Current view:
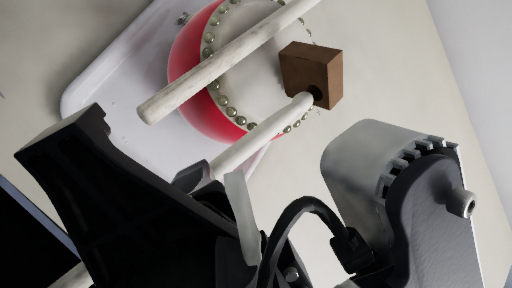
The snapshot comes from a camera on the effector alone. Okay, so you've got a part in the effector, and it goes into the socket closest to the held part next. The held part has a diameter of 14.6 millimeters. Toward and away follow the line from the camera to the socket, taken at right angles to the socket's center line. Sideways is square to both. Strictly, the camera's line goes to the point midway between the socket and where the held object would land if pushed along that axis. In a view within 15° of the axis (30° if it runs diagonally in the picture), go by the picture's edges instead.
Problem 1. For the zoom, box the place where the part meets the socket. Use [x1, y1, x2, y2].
[260, 50, 360, 150]
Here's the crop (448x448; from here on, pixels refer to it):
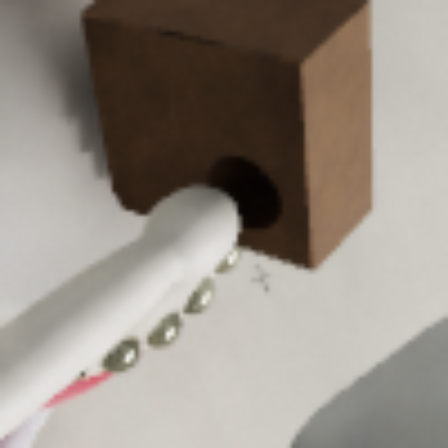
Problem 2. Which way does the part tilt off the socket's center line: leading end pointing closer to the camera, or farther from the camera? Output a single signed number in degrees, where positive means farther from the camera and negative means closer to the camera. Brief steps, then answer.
Leading end at x=227, y=203
30 mm back along its center line: x=106, y=298
If it were straight, that would be at x=124, y=302
The difference has a component of 11.3 px farther from the camera
At about 3.34 px/mm, that's 11.3 / 3.34 = 3.4 mm
Its rear end leans asin(3.4 / 30) = 7° that way, so its leading end points closer to the camera
Answer: -7
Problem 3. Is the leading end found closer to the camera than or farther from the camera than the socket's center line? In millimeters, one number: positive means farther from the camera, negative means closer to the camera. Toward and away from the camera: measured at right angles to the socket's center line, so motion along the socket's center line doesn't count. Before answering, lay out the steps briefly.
Leading end at x=227, y=203, socket at x=243, y=193
Gap along the axis ≈ 2.5 mm
Pushed straight in, it lands at x=235, y=195
Its miss has a component of 7.2 px farther from the camera
Scale that way ≈ 3.8 px/mm
Offset = 7.2 / 3.8 = 1.9 mm
Answer: 1.9
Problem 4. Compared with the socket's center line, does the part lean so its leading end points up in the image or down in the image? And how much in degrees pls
5 degrees down
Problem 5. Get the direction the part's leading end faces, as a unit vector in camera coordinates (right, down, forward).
[0.74, -0.59, 0.33]
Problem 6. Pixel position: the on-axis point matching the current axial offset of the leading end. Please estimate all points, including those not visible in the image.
x=235, y=200
